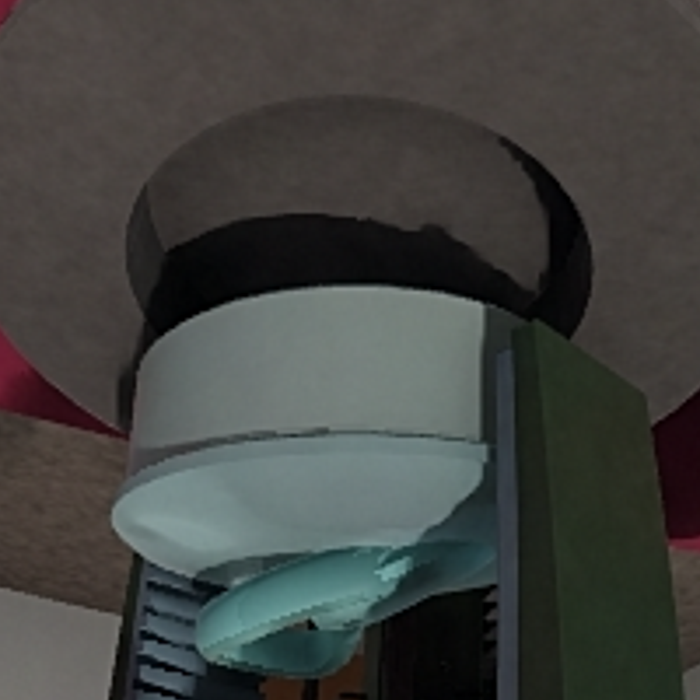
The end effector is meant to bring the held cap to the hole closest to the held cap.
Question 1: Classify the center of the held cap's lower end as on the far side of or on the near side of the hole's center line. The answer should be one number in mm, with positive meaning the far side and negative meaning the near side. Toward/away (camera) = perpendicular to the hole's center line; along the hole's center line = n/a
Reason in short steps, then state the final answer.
Leading end at (355, 394), hole at (356, 289)
Gap along the axis ≈ 7.9 mm
Pushed straight in, it lands at (358, 352)
Its miss has a component of 62.5 px to the far side
Scale that way ≈ 4.44 px/mm
Offset = 62.5 / 4.44 = 14.1 mm
Final answer: 14.1
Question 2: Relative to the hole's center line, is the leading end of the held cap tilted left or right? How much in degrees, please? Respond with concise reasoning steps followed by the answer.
Leading end at (355, 394)
30 mm back along its center line: (355, 595)
If it were straight, that would be at (341, 580)
The difference has a component of 16.1 px right
At about 7.58 px/mm, that's 16.1 / 7.58 = 2.1 mm
Its back end leans asin(2.1 / 30) = 4° that way, so its leading end points left
Final answer: Left, 4 deg
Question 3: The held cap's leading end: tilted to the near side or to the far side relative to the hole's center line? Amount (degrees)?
Near side, 11 deg
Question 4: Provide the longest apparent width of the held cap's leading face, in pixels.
434 px
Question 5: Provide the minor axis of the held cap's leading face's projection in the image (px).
188 px
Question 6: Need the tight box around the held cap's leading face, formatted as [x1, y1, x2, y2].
[137, 279, 571, 468]
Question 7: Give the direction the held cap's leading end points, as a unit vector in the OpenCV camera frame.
[0.00, -0.87, 0.48]
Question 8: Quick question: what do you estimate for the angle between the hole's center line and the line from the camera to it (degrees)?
47 deg
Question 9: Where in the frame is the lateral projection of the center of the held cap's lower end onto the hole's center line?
(353, 332)
